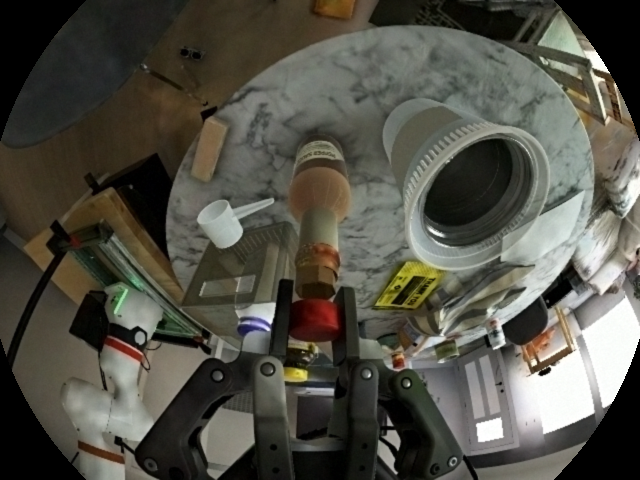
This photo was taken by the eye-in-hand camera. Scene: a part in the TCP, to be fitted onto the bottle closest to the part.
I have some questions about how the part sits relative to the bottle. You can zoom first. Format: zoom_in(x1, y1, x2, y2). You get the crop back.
zoom_in(260, 270, 360, 370)
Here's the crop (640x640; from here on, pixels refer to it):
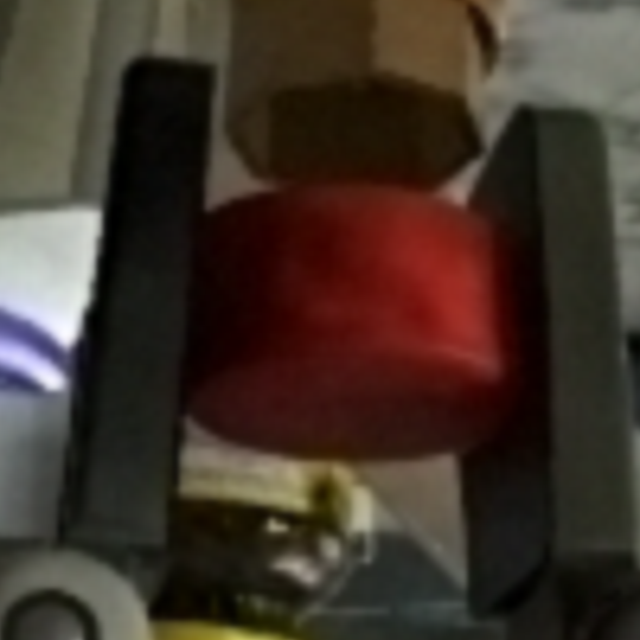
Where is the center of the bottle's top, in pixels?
(353, 140)
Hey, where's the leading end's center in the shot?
(343, 259)
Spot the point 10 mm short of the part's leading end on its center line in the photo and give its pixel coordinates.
(337, 376)
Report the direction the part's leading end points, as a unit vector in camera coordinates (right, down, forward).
[0.03, -0.70, 0.71]
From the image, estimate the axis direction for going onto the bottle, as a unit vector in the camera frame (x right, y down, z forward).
[0.02, -0.70, 0.71]
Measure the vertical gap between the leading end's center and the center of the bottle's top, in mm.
9.4 mm
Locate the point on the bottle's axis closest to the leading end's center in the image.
(349, 244)
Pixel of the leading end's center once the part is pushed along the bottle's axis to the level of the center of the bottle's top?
(346, 157)
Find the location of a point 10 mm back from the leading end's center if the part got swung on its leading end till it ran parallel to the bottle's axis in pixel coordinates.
(339, 376)
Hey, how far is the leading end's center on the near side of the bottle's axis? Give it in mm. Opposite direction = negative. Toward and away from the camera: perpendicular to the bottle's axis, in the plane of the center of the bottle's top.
-2.7
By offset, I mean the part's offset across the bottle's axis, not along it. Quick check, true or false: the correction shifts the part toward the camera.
True
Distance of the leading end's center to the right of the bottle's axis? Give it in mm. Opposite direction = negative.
-0.5
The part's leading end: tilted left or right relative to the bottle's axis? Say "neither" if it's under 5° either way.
neither
